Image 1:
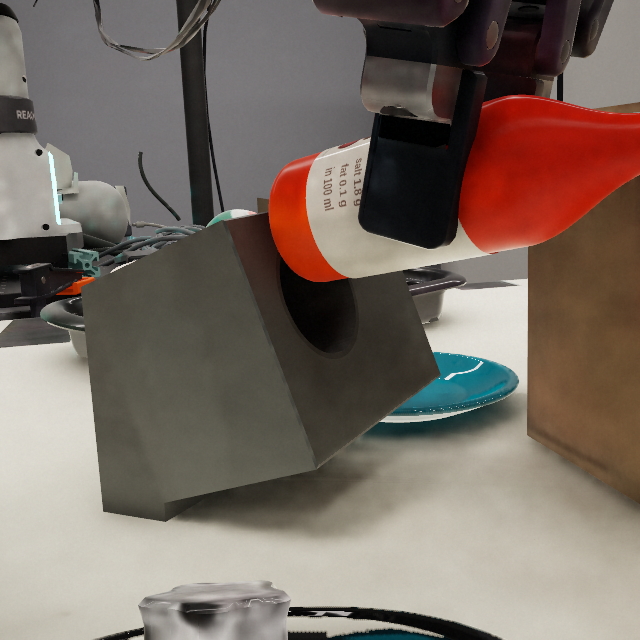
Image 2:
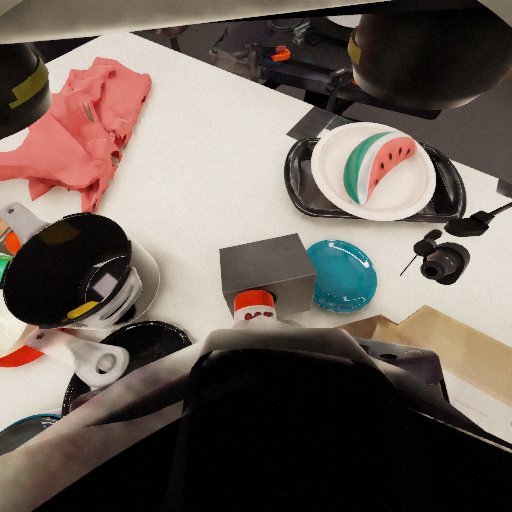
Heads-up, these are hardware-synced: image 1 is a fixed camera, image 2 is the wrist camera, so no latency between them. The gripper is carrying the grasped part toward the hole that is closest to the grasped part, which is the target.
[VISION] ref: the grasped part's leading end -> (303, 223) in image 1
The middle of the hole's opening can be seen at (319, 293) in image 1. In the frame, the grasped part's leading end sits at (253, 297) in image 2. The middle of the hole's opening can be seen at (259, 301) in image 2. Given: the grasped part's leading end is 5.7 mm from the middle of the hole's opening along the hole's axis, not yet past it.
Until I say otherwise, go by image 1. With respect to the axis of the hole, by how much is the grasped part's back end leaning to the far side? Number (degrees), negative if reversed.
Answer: -6
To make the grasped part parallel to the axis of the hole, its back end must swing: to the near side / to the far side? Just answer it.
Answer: Far side
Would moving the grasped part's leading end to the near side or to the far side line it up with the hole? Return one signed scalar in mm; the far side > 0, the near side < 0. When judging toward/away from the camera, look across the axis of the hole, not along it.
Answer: 3
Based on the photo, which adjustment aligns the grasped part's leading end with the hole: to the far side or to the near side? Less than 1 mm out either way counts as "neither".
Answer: Far side
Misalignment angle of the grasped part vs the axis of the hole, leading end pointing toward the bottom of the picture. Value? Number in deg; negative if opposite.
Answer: -8
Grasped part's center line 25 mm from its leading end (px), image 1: (380, 205)
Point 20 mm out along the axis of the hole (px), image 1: (379, 271)
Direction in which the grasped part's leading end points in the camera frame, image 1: [-0.79, 0.11, 0.61]
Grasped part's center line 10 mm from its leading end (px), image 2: (254, 308)
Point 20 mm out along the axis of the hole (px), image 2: (263, 321)
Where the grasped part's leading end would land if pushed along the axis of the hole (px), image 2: (252, 291)
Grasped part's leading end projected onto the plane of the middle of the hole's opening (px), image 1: (287, 230)
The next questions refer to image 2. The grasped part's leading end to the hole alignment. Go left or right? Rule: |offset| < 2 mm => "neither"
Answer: Right
